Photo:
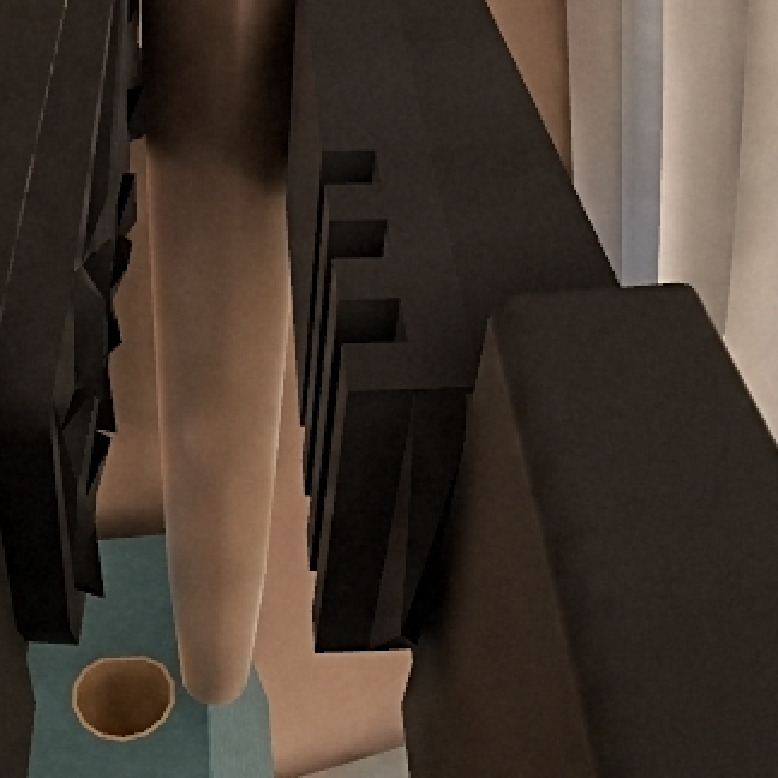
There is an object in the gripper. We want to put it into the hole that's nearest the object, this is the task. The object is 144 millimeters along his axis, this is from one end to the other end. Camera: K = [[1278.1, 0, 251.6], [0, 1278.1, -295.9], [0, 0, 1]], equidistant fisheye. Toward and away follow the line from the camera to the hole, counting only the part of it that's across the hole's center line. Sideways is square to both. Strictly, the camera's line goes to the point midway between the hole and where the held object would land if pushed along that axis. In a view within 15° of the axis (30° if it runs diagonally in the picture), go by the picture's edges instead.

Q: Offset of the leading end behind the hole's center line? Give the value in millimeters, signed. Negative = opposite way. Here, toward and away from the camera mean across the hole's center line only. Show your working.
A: Leading end at [214, 684], hole at [122, 696]
Gap along the axis ≈ 3.0 mm
Pushed straight in, it lands at [220, 698]
Its miss has a component of 40.1 px toward the viewer
Scale that way ≈ 9.01 px/mm
Offset = 40.1 / 9.01 = 4.5 mm
Final answer: -4.5
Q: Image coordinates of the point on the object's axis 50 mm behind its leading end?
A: [219, 321]
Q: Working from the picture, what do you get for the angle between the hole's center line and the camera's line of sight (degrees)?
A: 30 deg
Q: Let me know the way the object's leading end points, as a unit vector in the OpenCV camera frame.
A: [-0.03, 0.95, 0.32]
